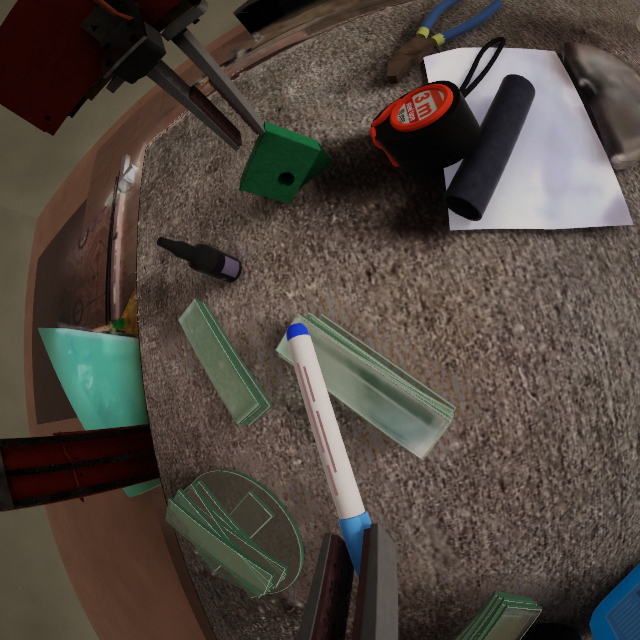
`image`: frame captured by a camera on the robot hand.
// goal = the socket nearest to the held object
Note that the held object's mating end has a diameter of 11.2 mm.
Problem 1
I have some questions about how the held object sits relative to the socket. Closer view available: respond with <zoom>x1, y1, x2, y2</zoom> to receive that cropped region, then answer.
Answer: <zoom>30, 90, 400, 460</zoom>
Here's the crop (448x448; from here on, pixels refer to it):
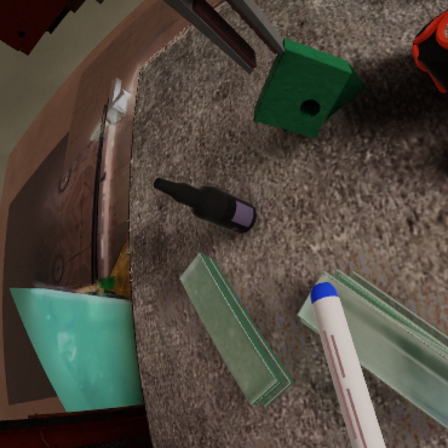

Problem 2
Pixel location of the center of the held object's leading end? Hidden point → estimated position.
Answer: (320, 283)

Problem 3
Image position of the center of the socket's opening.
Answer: (310, 108)

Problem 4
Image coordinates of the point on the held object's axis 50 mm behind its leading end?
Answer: (355, 403)

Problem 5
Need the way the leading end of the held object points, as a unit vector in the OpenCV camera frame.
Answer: [-0.28, -0.86, 0.42]

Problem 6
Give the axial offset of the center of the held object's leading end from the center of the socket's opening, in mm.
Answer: 141.9 mm

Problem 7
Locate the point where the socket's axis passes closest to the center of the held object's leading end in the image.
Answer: (336, 286)

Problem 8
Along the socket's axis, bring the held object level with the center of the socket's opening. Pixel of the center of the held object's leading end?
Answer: (300, 105)

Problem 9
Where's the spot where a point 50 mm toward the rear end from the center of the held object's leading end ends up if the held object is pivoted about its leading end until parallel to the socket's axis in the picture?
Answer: (336, 403)

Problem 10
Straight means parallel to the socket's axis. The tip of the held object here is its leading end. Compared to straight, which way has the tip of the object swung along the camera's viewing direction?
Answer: Toward the camera

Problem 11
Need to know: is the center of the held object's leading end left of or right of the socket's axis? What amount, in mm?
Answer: left, 6.3 mm

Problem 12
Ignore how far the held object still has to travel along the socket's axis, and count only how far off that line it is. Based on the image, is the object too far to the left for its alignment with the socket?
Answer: Yes

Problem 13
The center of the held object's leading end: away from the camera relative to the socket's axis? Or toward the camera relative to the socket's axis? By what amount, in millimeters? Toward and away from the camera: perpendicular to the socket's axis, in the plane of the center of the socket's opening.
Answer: toward, 3.6 mm

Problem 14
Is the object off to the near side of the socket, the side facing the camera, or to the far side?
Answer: near
